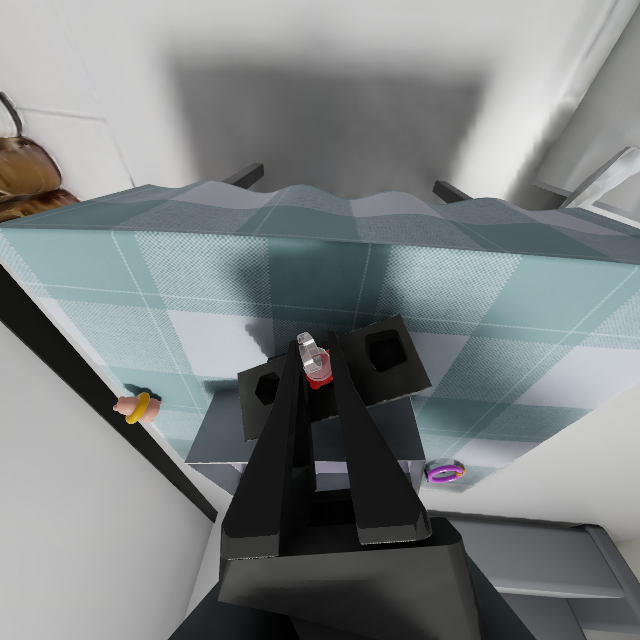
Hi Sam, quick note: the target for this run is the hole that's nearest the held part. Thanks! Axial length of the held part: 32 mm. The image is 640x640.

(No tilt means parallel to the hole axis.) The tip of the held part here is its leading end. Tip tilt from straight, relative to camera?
6° toward the camera.
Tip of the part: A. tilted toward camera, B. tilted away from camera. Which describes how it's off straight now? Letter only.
A
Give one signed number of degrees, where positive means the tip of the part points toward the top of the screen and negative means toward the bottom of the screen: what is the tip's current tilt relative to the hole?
-14
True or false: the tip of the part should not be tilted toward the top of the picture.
False
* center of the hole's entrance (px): [323, 370]
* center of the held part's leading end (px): [322, 369]
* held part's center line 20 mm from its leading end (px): [310, 353]
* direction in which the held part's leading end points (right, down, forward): [0.31, 0.55, 0.78]
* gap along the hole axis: 3 mm
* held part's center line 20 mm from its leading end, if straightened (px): [309, 363]
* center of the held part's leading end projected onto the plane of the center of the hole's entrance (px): [323, 369]
